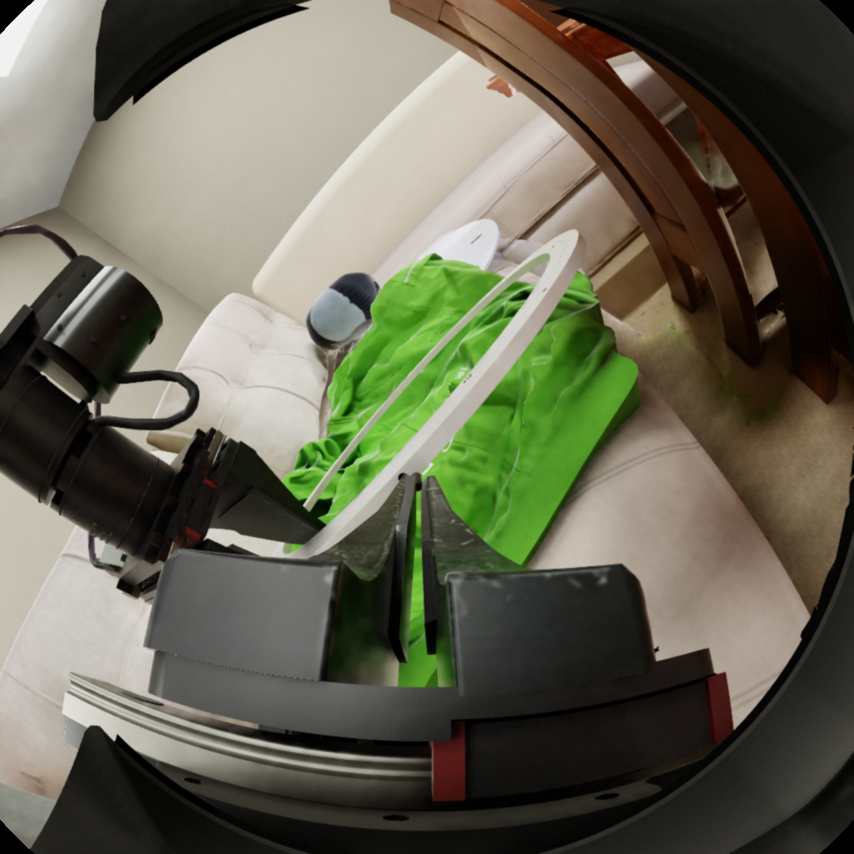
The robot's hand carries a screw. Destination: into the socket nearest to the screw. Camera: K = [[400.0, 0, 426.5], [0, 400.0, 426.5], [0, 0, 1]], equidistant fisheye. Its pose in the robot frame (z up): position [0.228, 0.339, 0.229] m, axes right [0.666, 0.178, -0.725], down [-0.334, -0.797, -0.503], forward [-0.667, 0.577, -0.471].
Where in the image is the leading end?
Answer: (416, 476)
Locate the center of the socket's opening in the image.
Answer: (403, 477)
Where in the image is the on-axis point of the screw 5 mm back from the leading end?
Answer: (416, 484)
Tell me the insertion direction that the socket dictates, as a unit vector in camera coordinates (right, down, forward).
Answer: [-0.03, -0.23, 0.97]
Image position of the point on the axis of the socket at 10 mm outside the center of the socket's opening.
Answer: (402, 487)
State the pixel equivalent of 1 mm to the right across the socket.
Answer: 2.4
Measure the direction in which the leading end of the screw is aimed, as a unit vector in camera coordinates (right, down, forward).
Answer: [-0.05, -0.49, 0.87]
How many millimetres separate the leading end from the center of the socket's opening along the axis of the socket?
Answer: 5.5 mm
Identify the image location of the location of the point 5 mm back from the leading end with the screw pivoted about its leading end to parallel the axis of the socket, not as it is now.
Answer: (416, 481)
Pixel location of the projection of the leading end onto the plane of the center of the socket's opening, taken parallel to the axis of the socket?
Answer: (416, 471)
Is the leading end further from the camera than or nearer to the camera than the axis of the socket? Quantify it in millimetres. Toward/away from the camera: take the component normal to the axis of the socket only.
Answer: Nearer, 2.9 mm
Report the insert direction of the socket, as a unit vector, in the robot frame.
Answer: [-0.59, 0.74, -0.32]
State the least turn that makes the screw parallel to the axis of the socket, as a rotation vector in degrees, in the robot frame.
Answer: [-11, -4, 11]
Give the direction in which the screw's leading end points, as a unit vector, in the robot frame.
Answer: [-0.45, 0.89, -0.12]
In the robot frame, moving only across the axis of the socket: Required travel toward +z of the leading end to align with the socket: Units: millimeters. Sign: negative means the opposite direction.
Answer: 2.3
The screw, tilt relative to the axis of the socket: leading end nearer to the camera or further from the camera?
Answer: Nearer
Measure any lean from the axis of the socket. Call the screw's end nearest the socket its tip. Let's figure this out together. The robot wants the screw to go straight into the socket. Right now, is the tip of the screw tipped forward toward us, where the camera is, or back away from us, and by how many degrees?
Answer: Forward toward us, 16 degrees.
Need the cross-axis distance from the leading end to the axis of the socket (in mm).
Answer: 5.9 mm
